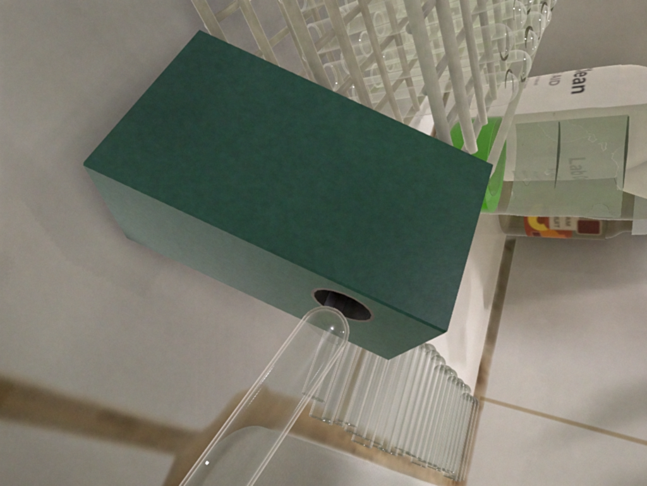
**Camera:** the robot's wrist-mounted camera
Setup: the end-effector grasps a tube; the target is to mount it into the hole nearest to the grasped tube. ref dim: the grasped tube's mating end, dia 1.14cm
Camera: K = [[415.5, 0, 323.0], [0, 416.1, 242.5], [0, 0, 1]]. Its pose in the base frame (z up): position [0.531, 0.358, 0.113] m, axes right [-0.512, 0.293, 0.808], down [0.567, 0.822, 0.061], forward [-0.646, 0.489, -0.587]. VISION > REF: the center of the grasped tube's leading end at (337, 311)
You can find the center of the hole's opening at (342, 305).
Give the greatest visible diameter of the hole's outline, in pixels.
62
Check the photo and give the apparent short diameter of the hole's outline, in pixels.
20
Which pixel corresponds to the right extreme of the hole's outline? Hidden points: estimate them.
(370, 317)
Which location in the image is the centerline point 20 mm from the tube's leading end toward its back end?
(286, 385)
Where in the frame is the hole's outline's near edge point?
(346, 295)
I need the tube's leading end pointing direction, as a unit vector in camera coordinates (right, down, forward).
[0.57, -0.72, 0.41]
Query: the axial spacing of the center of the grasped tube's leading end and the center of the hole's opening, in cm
0.05
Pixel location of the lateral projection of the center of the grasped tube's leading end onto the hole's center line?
(341, 307)
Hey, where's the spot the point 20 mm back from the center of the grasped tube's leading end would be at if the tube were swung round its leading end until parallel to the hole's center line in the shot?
(303, 395)
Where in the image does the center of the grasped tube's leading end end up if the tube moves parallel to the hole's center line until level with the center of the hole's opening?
(338, 309)
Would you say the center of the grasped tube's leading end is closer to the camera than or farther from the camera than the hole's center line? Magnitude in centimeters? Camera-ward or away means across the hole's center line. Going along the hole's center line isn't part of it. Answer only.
0.35 cm farther
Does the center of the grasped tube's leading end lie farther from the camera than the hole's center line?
Yes
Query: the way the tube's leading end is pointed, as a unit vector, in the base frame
[-0.96, -0.23, 0.17]
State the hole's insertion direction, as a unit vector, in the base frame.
[-0.94, -0.34, 0.00]
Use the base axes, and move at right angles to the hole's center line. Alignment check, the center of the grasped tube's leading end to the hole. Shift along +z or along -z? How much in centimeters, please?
0.23 cm +z
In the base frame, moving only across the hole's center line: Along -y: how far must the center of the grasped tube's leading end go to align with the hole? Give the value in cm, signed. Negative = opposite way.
0.26
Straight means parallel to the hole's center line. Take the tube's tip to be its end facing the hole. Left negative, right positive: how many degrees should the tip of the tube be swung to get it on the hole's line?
-12°
